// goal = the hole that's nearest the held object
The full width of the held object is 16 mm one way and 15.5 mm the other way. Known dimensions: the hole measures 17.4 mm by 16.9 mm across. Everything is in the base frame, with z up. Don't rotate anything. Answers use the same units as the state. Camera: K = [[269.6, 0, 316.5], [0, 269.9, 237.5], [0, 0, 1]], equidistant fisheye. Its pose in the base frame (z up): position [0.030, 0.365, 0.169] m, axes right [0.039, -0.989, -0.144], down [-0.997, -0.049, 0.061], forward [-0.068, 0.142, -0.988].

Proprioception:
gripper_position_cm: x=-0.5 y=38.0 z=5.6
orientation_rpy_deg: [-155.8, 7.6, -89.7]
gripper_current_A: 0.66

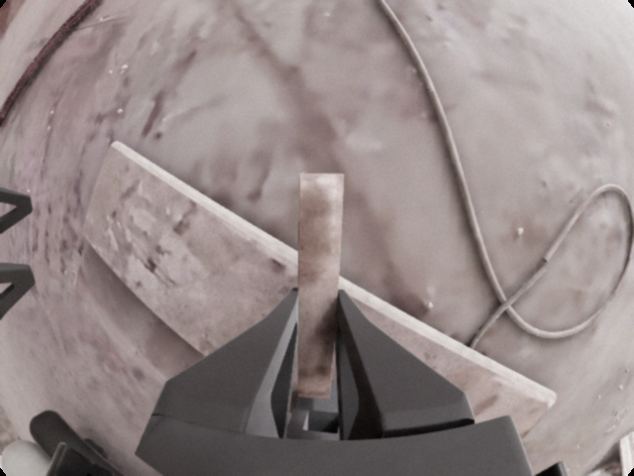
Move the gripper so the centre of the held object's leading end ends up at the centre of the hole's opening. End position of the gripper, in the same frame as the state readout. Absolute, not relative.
x=-2.0 y=37.4 z=6.5
